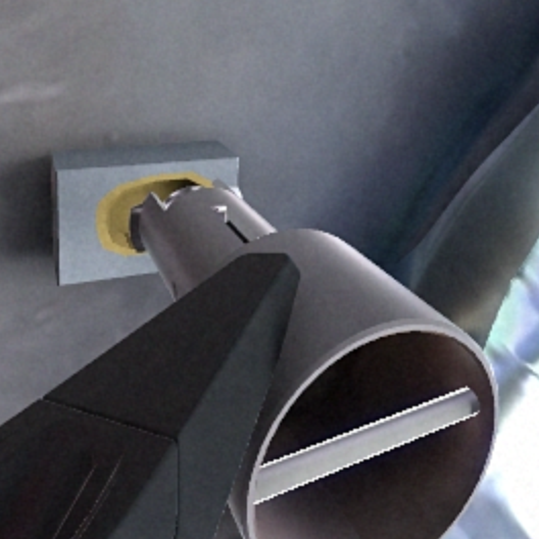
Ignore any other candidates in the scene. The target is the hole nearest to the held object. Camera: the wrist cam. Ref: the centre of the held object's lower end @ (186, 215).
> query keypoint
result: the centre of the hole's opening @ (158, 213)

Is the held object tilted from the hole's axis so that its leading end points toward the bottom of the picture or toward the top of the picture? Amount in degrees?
down, 1°
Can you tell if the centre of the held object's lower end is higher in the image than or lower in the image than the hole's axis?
higher
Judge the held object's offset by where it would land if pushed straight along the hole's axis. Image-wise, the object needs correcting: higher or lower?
Lower
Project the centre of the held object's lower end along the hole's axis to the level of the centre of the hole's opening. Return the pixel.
(162, 182)
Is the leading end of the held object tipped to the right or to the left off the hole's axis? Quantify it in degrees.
left, 1°
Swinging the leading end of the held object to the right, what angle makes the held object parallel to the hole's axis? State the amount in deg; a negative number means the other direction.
1
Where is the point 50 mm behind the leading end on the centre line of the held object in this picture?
(256, 304)
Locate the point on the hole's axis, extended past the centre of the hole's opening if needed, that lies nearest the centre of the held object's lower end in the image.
(181, 251)
